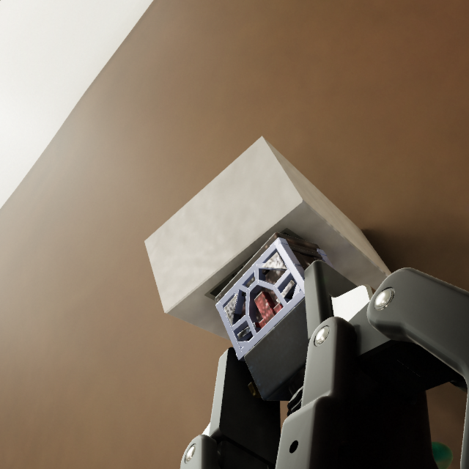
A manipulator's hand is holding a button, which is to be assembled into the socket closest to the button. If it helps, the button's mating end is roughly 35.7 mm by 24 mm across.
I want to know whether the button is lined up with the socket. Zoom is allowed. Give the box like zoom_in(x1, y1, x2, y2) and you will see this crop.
zoom_in(120, 170, 330, 380)
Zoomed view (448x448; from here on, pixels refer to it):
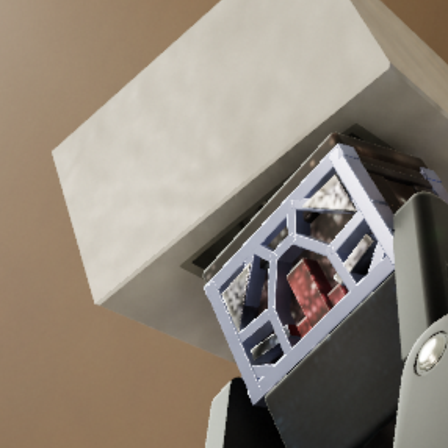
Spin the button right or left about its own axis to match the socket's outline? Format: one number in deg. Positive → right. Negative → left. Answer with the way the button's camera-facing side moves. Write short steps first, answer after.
Across its leading end, its midline runs from (244, 282) to (380, 141)
Matched to the socket, that would run from (232, 278) to (391, 147)
So it's rolled about 11° left
=> 11
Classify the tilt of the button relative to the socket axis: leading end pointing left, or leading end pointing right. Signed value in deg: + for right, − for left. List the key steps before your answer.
Leading end at (309, 214)
20 mm back along its center line: (364, 311)
If it were straight, that would be at (356, 310)
The difference has a component of 7.0 px right
At about 6.59 px/mm, that's 7.0 / 6.59 = 1.1 mm
Its back end leans asin(1.1 / 20) = 3° that way, so its leading end points left
=> -3
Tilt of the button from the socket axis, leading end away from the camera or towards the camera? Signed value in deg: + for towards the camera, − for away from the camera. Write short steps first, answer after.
If it were straight, the button would be seen about 53° from end-on
It's seen about 57° from end-on
Its back end leans 57 - 53 = 4° away from the camera, so its leading end points towards the camera
=> 4
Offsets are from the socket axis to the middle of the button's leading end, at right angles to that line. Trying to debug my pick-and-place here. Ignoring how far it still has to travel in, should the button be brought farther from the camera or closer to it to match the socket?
Farther
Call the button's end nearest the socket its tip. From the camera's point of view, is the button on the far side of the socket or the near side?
The near side
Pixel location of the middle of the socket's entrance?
(312, 223)
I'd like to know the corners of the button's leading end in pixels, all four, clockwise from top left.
(334, 125), (421, 156), (288, 290), (197, 273)
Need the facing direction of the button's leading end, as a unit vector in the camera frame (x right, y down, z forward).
[-0.38, -0.69, 0.61]
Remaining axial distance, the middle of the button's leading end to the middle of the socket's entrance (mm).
3.9 mm
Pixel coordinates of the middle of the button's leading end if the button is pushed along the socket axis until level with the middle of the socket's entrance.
(301, 197)
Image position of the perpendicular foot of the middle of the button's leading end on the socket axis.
(321, 240)
